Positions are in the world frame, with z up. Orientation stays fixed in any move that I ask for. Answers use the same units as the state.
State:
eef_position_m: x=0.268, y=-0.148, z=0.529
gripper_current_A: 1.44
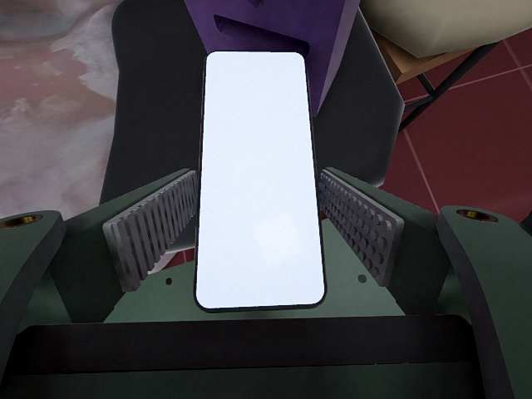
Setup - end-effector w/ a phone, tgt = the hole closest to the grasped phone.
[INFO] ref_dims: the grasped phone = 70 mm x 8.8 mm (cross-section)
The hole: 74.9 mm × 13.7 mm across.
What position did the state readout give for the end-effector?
x=0.268, y=-0.148, z=0.529

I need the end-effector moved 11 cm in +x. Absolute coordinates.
x=0.378, y=-0.148, z=0.529
